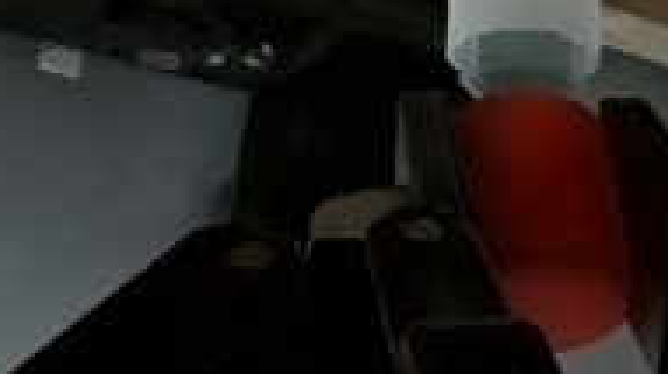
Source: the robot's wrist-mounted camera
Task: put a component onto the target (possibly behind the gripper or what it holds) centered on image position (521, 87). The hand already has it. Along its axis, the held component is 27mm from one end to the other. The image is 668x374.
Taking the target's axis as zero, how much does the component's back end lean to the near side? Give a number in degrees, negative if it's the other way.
19

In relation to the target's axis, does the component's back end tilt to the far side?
No

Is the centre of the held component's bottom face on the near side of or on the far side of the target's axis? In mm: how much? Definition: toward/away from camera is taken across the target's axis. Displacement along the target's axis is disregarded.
Near side, 2.4 mm

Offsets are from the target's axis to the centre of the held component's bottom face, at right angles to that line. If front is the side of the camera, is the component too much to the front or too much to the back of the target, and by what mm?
Too much to the front, 2.4 mm.

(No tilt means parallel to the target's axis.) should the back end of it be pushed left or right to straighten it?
left

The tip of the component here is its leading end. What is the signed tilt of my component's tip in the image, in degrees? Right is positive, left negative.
-8°

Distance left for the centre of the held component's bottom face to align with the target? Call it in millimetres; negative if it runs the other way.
-0.6

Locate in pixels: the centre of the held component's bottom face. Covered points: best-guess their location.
(515, 147)

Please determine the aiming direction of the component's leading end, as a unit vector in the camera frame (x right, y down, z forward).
[0.01, -0.68, 0.73]

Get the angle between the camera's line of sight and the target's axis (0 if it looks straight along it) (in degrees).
69°

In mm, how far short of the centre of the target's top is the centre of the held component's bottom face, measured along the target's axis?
10.4 mm

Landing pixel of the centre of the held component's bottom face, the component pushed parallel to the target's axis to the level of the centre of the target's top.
(517, 81)
